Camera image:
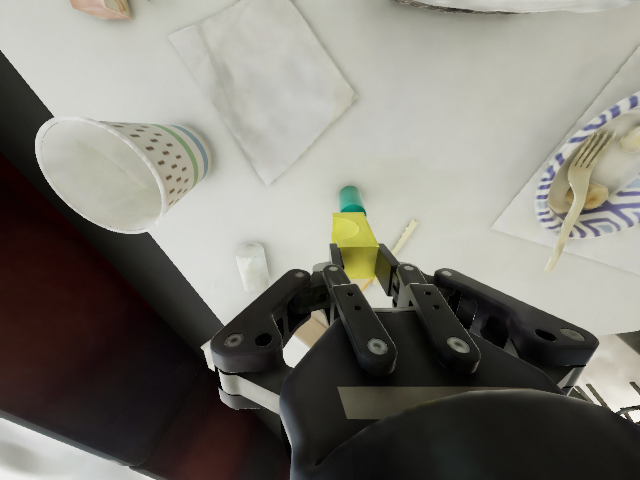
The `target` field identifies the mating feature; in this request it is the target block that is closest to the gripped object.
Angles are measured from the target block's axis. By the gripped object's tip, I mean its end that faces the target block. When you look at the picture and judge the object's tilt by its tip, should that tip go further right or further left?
The tip should go further right.
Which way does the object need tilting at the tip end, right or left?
Right
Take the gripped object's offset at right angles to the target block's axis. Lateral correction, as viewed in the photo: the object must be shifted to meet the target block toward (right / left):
Right
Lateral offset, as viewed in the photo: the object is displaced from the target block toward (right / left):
Left
